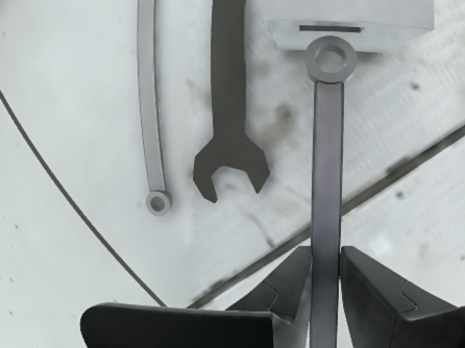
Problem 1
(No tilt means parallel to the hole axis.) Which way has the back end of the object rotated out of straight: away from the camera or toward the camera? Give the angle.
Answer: Toward the camera, 16°

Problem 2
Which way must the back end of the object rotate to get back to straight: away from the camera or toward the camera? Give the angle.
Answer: Away from the camera, 16°

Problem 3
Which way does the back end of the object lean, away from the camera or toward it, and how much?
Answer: Toward the camera, 16 degrees.
